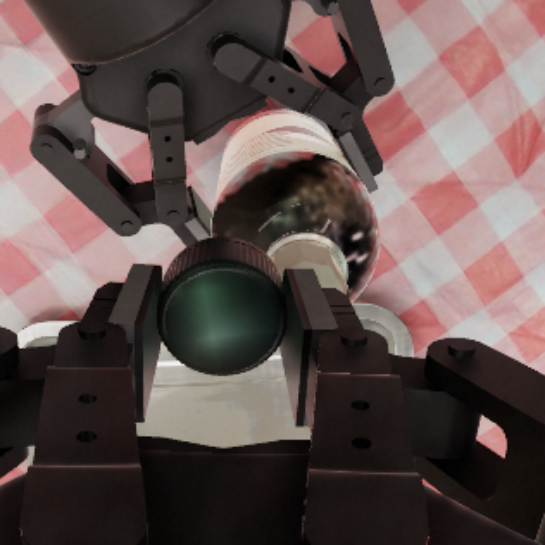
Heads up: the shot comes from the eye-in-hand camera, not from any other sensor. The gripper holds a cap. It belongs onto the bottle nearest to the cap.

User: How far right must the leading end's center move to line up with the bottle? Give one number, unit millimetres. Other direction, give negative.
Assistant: +22.9
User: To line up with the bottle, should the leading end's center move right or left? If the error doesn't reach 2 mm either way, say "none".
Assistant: right
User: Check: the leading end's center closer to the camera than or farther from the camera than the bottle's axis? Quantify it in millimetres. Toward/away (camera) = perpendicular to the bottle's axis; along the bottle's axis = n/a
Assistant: 17.1 mm closer
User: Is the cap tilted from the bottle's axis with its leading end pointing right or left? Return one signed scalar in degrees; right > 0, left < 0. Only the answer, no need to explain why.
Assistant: -1.8
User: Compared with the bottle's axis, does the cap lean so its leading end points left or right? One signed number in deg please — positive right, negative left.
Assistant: -1.8
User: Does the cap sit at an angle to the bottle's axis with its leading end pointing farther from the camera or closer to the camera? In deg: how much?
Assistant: 0.3° farther
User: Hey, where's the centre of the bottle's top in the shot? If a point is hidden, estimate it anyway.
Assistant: [307, 294]
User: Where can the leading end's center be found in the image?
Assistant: [222, 292]
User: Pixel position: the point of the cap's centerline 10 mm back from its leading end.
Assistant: [222, 309]
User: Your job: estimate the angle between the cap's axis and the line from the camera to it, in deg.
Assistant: 23.1
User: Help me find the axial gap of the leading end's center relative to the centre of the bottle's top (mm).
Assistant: 33.1
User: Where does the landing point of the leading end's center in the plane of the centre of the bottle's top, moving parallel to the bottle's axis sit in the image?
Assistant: [226, 248]
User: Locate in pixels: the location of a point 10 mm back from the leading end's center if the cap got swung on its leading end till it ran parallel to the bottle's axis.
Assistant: [220, 309]
